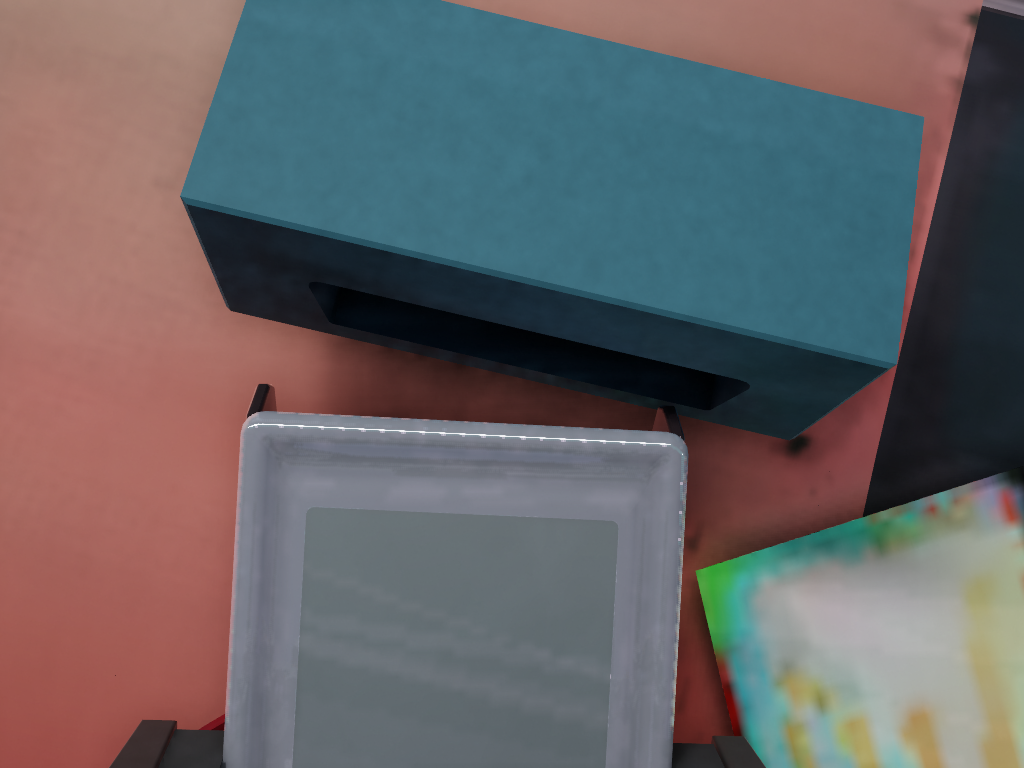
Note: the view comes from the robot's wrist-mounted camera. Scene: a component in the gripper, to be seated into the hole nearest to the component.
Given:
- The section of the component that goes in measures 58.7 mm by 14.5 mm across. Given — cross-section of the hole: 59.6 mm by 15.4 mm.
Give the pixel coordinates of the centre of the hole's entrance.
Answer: (525, 350)
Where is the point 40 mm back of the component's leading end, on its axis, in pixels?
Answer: (452, 689)
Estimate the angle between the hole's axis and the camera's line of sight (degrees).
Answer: 70.6 deg
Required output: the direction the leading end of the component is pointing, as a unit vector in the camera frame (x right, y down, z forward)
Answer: [0.05, -1.00, 0.00]
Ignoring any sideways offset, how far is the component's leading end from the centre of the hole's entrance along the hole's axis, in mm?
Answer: 7.5 mm
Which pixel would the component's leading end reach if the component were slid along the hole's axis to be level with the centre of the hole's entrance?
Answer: (481, 344)
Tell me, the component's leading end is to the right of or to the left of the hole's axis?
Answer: Left
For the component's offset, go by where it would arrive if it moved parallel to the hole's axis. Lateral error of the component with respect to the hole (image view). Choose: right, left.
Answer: Left
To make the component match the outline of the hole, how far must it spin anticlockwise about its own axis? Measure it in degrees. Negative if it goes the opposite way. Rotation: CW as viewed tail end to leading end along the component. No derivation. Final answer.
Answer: 1.1
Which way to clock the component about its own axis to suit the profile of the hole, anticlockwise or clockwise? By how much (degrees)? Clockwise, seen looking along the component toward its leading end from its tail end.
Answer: Anticlockwise, 1.1 deg
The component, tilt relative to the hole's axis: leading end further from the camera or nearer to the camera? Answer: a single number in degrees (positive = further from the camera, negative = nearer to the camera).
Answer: -17.3
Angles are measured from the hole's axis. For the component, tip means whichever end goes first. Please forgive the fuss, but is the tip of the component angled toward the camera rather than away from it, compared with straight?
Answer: Yes
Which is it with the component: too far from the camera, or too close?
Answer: Too far from the camera, 1.7 mm.
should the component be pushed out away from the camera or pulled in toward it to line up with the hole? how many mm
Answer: pulled in toward the camera, 1.7 mm
